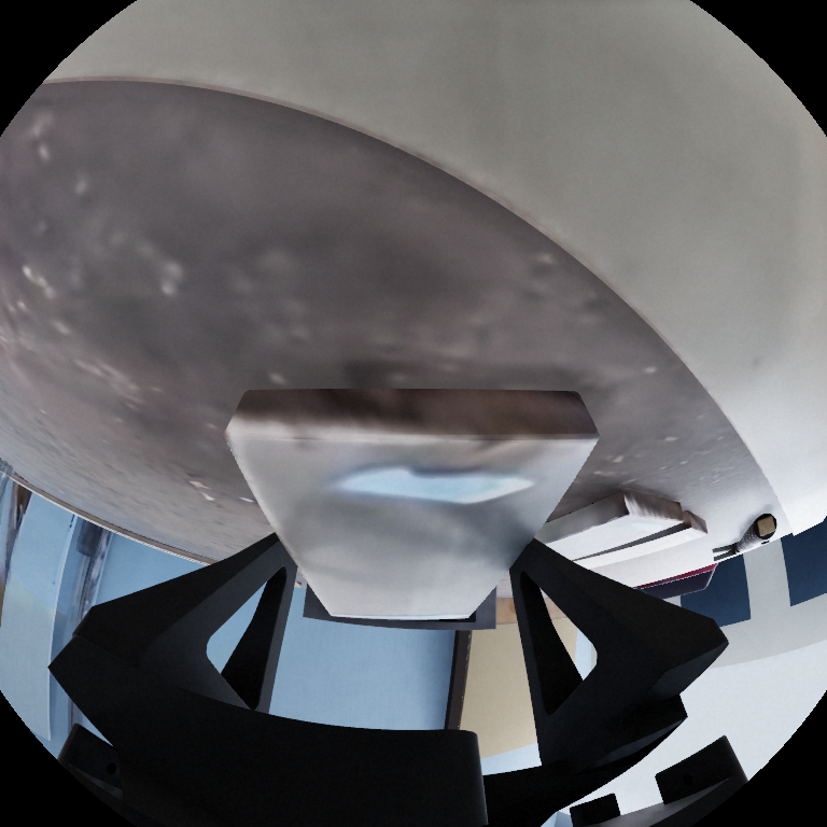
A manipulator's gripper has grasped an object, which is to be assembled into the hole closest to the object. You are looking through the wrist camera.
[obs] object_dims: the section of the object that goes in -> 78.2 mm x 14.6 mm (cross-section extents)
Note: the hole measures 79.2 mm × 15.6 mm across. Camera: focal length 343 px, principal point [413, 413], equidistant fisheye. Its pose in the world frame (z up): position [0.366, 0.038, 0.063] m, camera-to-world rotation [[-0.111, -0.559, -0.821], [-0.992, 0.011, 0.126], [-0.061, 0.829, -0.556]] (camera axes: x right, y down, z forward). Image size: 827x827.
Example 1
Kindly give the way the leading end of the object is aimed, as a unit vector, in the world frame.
[-0.97, 0.13, 0.22]

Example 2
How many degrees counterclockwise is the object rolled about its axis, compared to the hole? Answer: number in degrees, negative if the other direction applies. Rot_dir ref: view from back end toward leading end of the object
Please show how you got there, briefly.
Across its leading end, its midline runs from [331, 604] to [466, 607]
Matched to the hole, that would run from [331, 602] to [466, 608]
So it's rolled about 2° counterclockwise
=> 2

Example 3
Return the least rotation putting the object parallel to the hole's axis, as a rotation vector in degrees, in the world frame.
[-5, -12, -14]

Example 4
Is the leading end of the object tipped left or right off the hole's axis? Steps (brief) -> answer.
Leading end at [399, 608]
50 mm back along its center line: [399, 582]
If it were straight, that would be at [426, 607]
The difference has a component of 25.0 px left
At about 2.22 px/mm, that's 25.0 / 2.22 = 11.3 mm
Its back end leans asin(11.3 / 50) = 13° that way, so its leading end points right
=> Right

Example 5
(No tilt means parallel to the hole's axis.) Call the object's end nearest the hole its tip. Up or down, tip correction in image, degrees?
Up 13°

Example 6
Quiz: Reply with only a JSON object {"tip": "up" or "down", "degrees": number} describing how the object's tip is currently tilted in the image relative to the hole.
{"tip": "down", "degrees": 13}

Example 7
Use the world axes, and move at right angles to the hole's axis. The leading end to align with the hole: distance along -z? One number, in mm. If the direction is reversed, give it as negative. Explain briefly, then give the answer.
Move right ≈ 14.6 mm, along [-0.38, -0.92, -0.06]
Move down in the image ≈ 0.6 mm, along [-0.02, -0.06, 1.00]
z: 14.6 × -0.06 + 0.6 × 1.0 = -0.3 mm
=> 0.3
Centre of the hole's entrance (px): [417, 609]
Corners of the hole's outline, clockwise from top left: [354, 590], [476, 599], [475, 622], [351, 615]
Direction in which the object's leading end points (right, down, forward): [-0.04, 0.72, 0.69]
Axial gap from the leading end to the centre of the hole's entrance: 13.3 mm
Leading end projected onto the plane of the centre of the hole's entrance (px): [393, 608]
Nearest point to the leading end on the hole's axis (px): [423, 609]
